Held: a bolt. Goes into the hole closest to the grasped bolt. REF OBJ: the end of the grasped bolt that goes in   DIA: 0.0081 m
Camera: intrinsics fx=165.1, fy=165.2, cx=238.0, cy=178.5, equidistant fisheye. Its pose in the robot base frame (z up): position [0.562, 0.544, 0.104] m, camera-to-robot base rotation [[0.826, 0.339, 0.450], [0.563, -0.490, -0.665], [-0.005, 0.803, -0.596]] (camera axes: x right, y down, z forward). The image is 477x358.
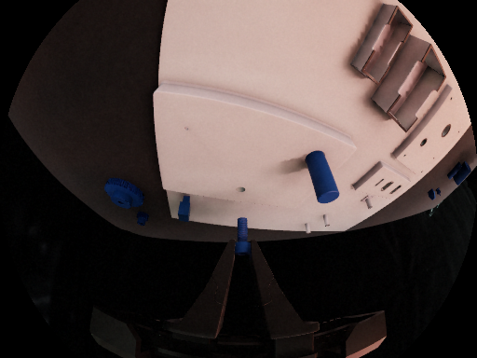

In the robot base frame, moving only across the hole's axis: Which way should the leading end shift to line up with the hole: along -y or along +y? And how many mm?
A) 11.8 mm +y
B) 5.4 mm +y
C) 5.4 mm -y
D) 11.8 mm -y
C

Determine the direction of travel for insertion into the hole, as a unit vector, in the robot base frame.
[0.00, 0.00, -1.00]

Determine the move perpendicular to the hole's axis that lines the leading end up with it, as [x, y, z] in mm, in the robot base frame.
[1.9, -5.4, 0.0]

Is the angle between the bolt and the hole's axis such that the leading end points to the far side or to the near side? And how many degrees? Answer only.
0.2 degrees to the far side

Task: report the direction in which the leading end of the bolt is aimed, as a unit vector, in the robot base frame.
[0.00, 0.00, -1.00]

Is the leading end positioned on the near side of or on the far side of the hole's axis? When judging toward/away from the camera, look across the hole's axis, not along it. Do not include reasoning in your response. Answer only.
near side

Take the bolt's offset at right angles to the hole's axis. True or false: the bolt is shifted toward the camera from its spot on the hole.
True

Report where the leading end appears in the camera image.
(242, 219)

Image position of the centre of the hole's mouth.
(240, 189)

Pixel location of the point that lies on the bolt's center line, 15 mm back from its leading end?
(242, 236)

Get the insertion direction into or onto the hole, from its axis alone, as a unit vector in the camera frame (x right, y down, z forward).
[0.01, -0.80, 0.60]

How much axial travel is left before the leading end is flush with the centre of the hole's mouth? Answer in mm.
32.1 mm

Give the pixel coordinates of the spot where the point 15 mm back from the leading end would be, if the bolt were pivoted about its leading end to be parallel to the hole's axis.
(242, 236)

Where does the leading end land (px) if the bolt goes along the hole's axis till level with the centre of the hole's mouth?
(242, 186)

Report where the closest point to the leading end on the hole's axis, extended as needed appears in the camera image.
(240, 221)

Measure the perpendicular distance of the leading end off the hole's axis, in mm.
5.8
